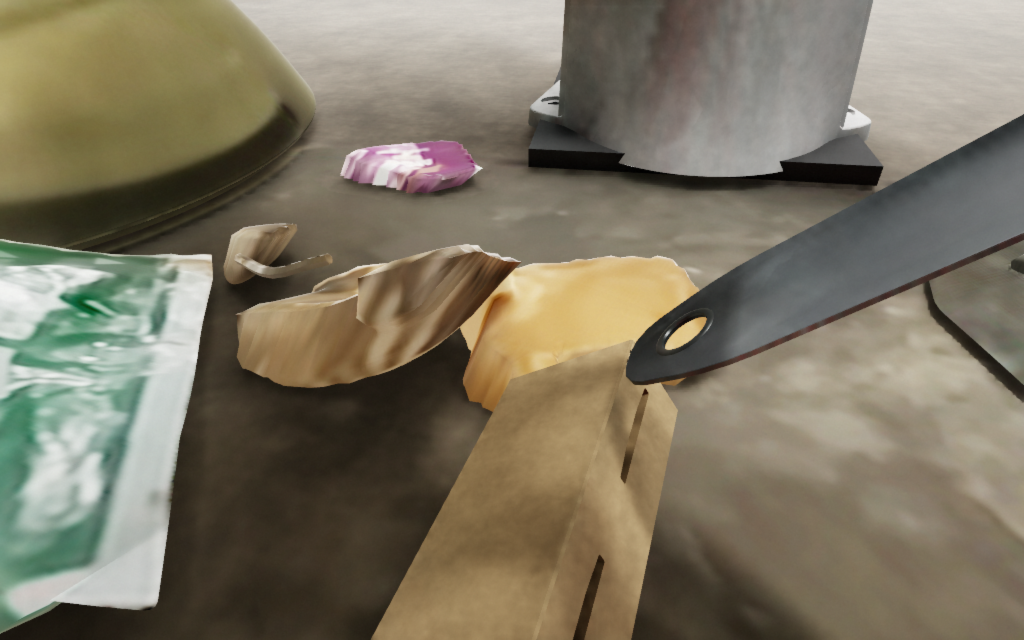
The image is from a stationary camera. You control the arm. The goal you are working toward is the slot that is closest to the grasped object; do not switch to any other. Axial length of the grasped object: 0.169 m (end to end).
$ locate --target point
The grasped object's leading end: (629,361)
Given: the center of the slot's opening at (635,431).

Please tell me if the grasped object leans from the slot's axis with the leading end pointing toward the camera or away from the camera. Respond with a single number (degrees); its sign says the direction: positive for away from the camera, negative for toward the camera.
4

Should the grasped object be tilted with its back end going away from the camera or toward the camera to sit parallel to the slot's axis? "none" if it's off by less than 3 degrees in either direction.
Away

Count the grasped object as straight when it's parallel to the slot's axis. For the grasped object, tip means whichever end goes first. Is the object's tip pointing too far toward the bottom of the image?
Yes

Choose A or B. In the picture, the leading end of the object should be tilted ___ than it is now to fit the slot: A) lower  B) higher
B

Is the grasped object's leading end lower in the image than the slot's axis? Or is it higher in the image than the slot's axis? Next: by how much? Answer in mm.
Higher, 11.5 mm

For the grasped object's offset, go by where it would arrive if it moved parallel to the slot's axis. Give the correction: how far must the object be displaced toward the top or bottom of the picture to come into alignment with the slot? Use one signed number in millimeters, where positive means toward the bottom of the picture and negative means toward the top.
+11.5 mm

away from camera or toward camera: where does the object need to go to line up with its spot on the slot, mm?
away from camera, 5.3 mm
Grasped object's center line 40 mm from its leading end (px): (879,240)
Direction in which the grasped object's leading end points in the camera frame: [-0.68, 0.42, 0.59]
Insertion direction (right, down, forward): [-0.77, 0.31, 0.56]
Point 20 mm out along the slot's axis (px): (747,404)
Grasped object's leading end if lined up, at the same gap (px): (662,424)
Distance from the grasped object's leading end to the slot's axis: 12.6 mm
